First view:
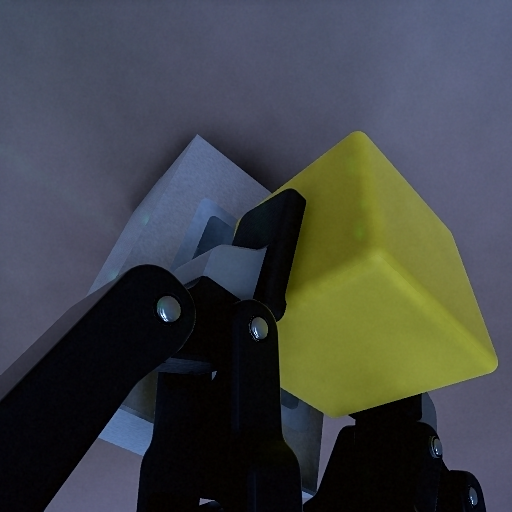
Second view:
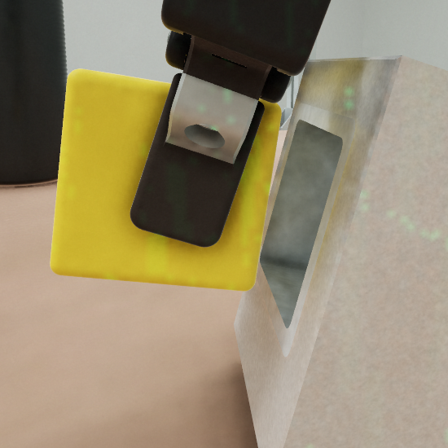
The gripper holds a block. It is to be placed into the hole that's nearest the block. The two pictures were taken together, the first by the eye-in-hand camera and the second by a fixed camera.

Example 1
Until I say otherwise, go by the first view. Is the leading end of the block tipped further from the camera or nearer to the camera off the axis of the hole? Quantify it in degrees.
Nearer, 8°

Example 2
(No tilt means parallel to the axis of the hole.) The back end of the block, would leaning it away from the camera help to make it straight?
No

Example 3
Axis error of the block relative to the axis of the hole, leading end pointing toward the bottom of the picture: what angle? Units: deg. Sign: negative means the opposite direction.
0

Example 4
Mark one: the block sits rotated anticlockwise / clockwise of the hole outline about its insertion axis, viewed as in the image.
anticlockwise

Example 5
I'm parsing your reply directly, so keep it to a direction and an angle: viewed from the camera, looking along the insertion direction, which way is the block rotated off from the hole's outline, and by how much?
counterclockwise 2°

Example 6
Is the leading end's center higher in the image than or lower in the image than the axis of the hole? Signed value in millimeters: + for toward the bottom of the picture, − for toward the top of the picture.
6.8

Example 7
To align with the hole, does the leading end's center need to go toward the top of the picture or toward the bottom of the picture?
Up
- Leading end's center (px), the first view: (280, 315)
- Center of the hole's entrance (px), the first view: (251, 307)
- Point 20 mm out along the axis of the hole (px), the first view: (291, 284)
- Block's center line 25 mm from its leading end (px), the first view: (344, 282)
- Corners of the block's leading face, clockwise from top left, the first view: (234, 220), (328, 295), (331, 421), (205, 346)
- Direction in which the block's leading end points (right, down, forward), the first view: [-0.69, 0.46, 0.56]
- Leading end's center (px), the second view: (261, 184)
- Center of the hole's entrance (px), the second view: (293, 210)
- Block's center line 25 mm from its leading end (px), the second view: (176, 172)
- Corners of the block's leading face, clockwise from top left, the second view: (267, 100), (284, 104), (254, 293), (246, 239)
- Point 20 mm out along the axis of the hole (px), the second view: (228, 196)
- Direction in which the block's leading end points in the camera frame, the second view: [0.97, 0.13, 0.21]
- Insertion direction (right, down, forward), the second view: [0.93, 0.22, 0.30]
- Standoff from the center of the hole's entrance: 10.6 mm
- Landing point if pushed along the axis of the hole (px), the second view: (294, 191)
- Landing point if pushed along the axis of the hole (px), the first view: (260, 325)
